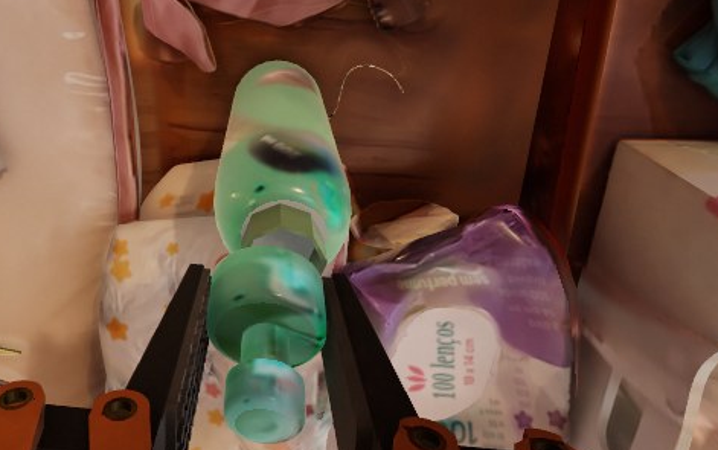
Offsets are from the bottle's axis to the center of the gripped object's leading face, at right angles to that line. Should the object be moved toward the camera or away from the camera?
away from the camera
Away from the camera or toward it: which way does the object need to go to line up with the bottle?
away
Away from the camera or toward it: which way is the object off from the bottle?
toward
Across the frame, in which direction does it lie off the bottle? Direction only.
left
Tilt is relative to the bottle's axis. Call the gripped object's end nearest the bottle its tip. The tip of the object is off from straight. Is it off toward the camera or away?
toward
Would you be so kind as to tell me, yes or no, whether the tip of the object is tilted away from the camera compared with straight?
No
